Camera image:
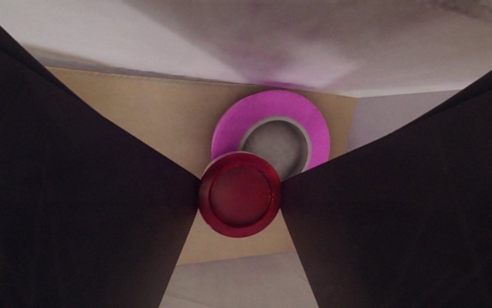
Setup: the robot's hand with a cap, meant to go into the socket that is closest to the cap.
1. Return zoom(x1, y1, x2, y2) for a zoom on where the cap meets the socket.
zoom(100, 18, 390, 308)
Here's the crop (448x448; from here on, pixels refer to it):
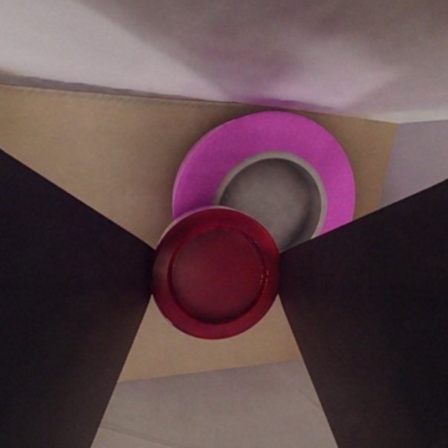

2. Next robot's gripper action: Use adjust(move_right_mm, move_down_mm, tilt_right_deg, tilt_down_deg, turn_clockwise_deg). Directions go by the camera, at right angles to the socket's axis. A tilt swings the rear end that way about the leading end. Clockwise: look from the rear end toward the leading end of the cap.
adjust(25.7, -16.5, 3, 13, 0)
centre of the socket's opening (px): (271, 214)
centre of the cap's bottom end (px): (213, 262)
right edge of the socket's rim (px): (321, 211)
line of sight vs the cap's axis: 16°
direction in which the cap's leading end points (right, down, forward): [-0.16, -0.04, 0.99]
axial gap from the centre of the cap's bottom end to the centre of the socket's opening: 5.4 mm
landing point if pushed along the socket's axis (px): (210, 256)
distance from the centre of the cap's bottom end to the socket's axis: 30.6 mm
